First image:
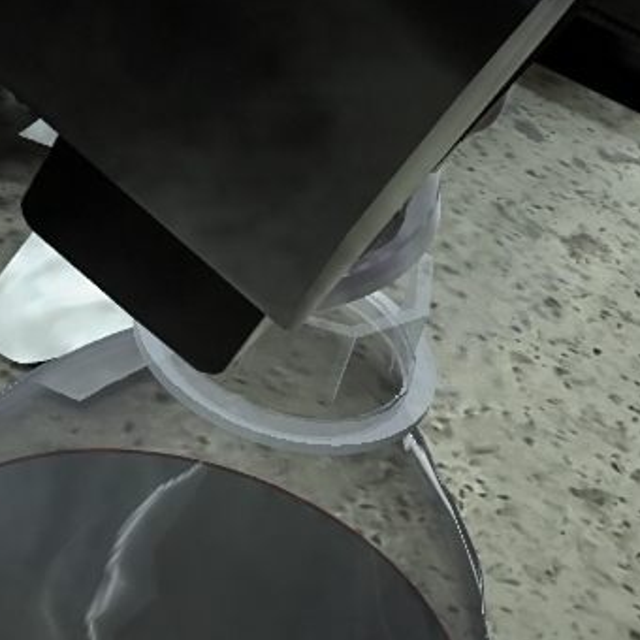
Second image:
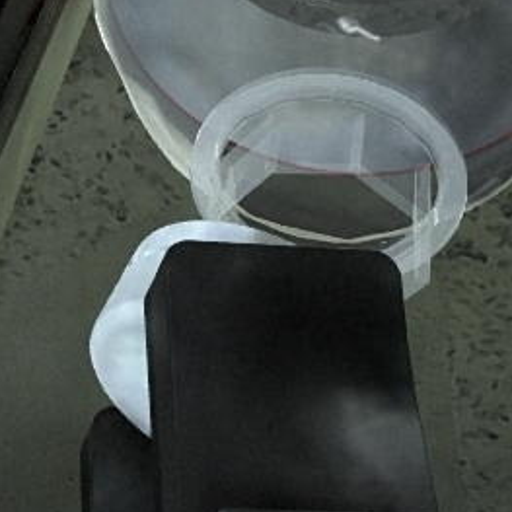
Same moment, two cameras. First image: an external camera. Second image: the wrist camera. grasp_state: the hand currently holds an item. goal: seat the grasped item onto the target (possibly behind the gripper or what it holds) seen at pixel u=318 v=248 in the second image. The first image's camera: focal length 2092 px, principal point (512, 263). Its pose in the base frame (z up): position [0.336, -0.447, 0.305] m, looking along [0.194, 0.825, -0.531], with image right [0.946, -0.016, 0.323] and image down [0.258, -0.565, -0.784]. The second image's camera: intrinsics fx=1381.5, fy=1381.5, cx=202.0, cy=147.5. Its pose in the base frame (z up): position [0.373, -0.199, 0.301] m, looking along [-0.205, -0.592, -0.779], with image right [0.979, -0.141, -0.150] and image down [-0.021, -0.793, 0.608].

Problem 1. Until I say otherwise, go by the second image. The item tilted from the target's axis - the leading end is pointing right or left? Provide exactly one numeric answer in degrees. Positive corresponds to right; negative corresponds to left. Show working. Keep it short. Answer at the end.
Leading end at (265, 316)
10 mm back along its center line: (224, 399)
If it were straight, that would be at (252, 393)
The difference has a component of 27.7 px left
At about 10.78 px/mm, that's 27.7 / 10.78 = 2.6 mm
Its back end leans asin(2.6 / 10) = 15° that way, so its leading end points right
So: 15
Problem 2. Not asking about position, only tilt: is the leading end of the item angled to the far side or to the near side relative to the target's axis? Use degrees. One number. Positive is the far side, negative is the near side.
-12
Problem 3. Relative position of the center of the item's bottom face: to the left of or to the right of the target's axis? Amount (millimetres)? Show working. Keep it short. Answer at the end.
Leading end at (265, 316), target at (318, 248)
Gap along the axis ≈ 5.9 mm
Pushed straight on, it lands at (272, 275)
Its miss has a component of 42.3 px left
Scale that way ≈ 10.03 px/mm
Offset = 42.3 / 10.03 = 4.2 mm
So: 4.2 mm left
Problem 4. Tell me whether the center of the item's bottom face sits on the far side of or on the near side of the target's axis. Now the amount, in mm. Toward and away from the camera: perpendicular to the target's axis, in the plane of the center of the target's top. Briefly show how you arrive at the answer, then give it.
The second image: leading end at (265, 316), target at (318, 248)
The first image: leading end at (279, 209), target at (319, 254)
Let g be the gap along the axis, d the offset away from the second image's camera, and s the offset to the right in the second image
s ≈ -4.2 mm
In the second image it looks 7.3 mm out along the axis: 0.67 g + 0.74 d + 0.02 s = 7.3
In the first image it looks 2.5 mm out along the axis: 0.83 g - 0.55 d - 0.04 s = 2.5
Solving: g = 5.9 mm, d = 4.6 mm
So: 4.6 mm to the far side
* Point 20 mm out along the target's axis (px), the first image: (383, 71)
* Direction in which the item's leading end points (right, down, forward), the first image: [-0.03, 0.73, 0.68]
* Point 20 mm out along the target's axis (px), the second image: (299, 400)
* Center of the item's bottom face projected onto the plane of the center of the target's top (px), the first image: (262, 262)
